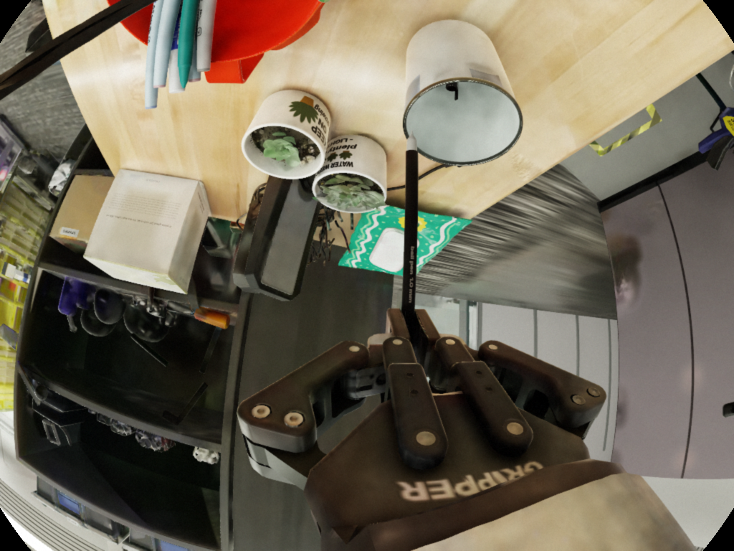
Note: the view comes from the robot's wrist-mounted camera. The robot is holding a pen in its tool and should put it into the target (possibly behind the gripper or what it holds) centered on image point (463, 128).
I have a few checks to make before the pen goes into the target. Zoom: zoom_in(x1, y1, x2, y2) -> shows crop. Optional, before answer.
zoom_in(330, 0, 640, 310)
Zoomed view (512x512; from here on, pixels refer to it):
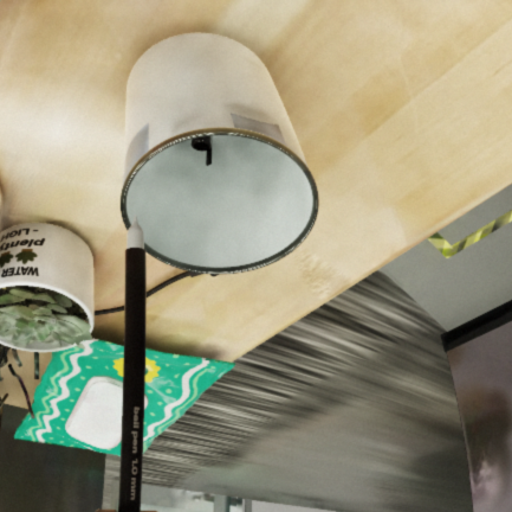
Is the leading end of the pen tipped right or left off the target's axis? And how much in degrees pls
Right, 1.4°
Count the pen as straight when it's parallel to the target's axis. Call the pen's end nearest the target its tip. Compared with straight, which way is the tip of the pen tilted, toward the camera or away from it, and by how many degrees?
Toward the camera, 17.9°
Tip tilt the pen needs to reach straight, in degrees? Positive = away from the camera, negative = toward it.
+17.9°
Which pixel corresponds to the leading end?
[135, 215]
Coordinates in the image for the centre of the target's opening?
[221, 212]
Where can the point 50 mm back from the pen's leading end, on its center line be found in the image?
[134, 346]
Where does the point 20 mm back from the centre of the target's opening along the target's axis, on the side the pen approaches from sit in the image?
[226, 252]
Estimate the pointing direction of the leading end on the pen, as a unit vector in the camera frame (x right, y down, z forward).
[0.04, -1.00, 0.01]
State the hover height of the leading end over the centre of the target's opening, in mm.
2.7 mm
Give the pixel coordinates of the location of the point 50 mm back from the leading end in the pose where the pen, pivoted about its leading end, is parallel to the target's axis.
[133, 327]
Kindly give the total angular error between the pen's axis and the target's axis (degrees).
17.9°
